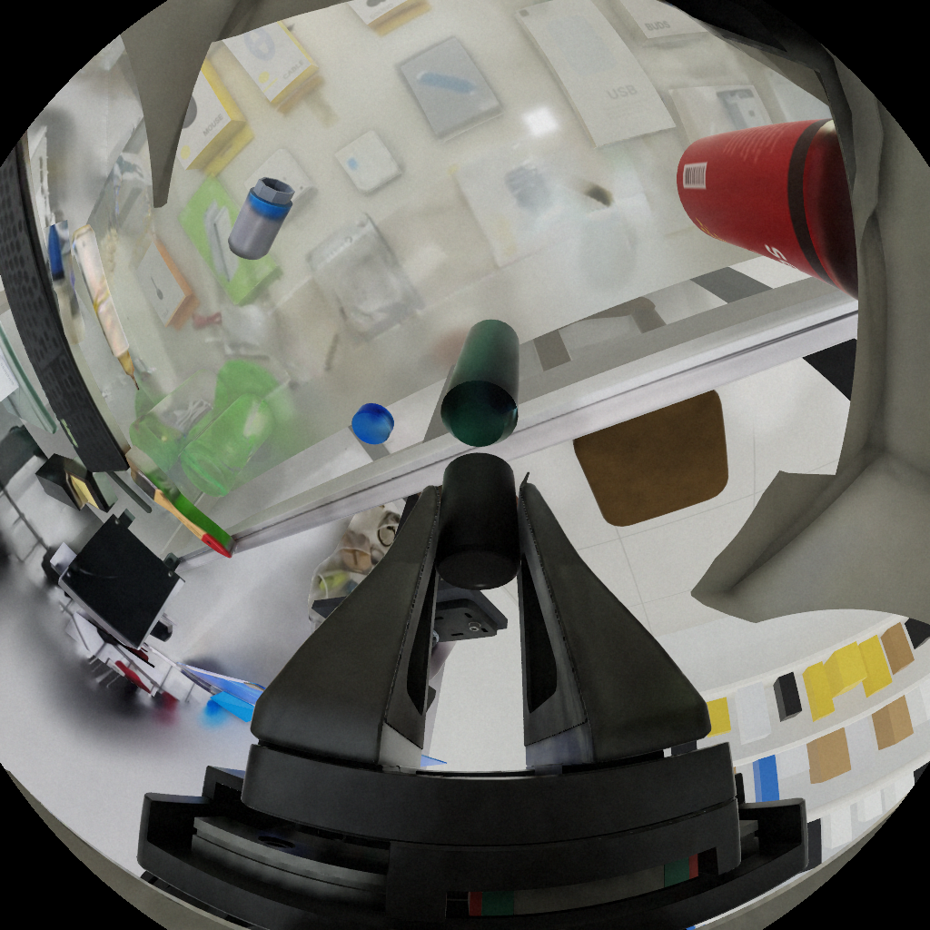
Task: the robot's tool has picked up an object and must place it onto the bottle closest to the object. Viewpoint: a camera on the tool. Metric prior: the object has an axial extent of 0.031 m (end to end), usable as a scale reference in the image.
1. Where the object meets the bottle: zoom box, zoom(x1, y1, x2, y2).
zoom(350, 240, 660, 550)
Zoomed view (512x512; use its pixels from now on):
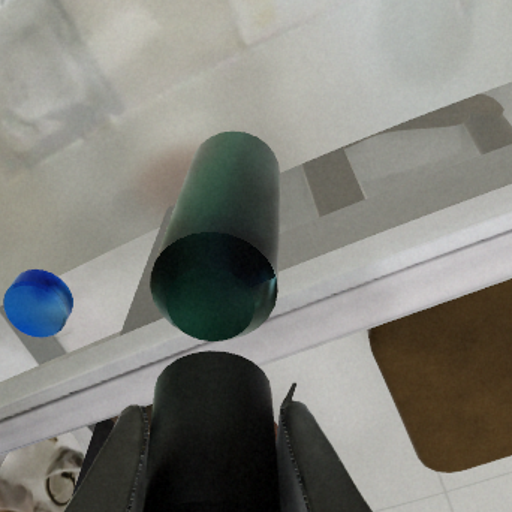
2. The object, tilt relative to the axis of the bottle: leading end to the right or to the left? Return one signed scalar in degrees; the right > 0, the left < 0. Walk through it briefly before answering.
Leading end at (212, 394)
20 mm back along its center line: (211, 485)
If it were straight, that would be at (199, 480)
The difference has a component of 13.2 px to the right
At about 6.4 px/mm, that's 13.2 / 6.4 = 2.1 mm
Its tail end leans asin(2.1 / 20) = 6° that way, so its leading end points to the left
Answer: -6
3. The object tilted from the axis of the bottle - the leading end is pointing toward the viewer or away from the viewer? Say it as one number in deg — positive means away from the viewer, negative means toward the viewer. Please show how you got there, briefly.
If it were straight, the object would be seen about 42° from end-on
It's seen about 45° from end-on
Its tail end leans 45 - 42 = 3° away from the viewer, so its leading end points toward the viewer
Answer: -3
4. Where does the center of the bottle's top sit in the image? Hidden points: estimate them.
(210, 305)
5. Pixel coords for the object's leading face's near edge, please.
(221, 351)
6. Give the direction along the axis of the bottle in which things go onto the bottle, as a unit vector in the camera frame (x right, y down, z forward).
[0.13, -0.64, 0.76]
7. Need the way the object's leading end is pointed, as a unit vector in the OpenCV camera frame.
[0.03, -0.68, 0.73]
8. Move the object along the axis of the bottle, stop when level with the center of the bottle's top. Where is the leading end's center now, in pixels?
(226, 308)
